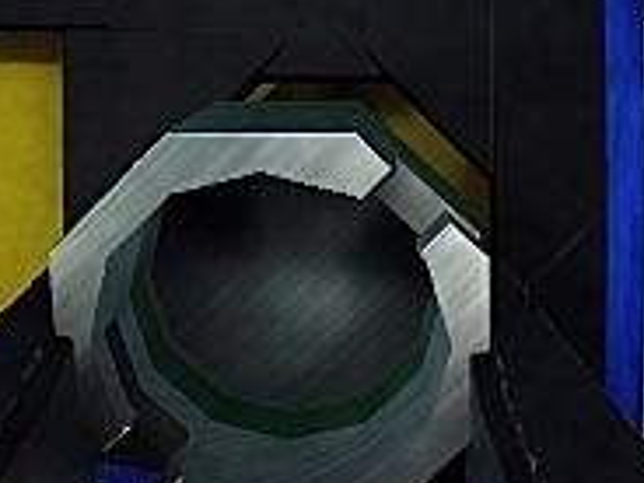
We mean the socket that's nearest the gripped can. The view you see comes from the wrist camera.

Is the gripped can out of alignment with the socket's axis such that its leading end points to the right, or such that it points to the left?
Left

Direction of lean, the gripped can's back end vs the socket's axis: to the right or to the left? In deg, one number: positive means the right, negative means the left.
13
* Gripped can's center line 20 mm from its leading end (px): (277, 316)
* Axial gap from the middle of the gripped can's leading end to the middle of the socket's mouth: 12 mm
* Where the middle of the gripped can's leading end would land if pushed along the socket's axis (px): (320, 249)
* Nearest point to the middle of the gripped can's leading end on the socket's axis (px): (294, 263)
